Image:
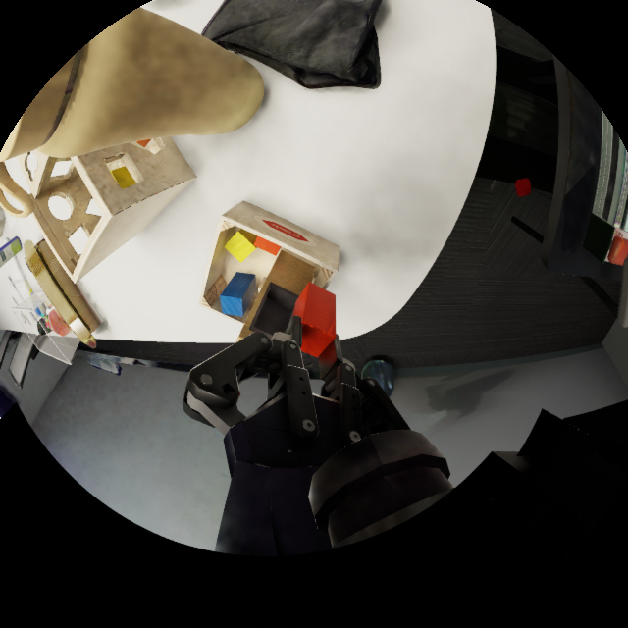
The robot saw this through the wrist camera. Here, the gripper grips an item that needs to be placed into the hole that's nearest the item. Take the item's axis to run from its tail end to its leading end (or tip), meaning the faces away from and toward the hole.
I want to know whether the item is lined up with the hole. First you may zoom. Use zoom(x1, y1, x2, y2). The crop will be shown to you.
zoom(210, 240, 370, 400)
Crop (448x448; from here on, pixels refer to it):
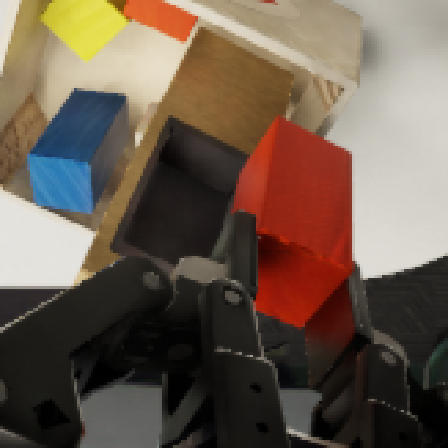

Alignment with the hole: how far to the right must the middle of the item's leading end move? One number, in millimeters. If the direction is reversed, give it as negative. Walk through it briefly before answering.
Leading end at x=267, y=246, hole at x=193, y=199
Gap along the axis ≈ 2.8 mm
Pushed straight in, it lands at x=263, y=251
Its miss has a component of 87.4 px to the right
Scale that way ≈ 3.12 px/mm
Offset = 87.4 / 3.12 = 28.0 mm
Answer: -28.0

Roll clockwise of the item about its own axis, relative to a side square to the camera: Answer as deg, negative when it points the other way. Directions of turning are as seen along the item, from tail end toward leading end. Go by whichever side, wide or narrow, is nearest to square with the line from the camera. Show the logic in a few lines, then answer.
Across its leading end, its midline runs from x=227, y=228 to x=306, y=264
Square to the camera, that would run from x=231, y=219 to x=303, y=273
So it's rolled about 19° anticlockwise
Answer: -19

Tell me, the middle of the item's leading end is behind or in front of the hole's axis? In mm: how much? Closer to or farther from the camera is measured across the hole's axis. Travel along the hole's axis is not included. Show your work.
Leading end at x=267, y=246, hole at x=193, y=199
Gap along the axis ≈ 2.8 mm
Pushed straight in, it lands at x=263, y=251
Its miss has a component of 5.2 px toward the viewer
Scale that way ≈ 2.08 px/mm
Offset = 5.2 / 2.08 = 2.5 mm
Answer: 2.5 mm in front

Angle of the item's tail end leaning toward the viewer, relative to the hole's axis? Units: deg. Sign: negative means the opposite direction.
-3
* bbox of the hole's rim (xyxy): [121, 126, 251, 286]
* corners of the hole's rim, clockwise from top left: x=172, y=126, x=251, y=165, x=220, y=286, x=121, y=241
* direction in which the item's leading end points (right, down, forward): [-0.49, 0.66, 0.57]
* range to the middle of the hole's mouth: 22.0 cm
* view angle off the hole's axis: 49°
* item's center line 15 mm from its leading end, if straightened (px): x=289, y=216
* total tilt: 3°
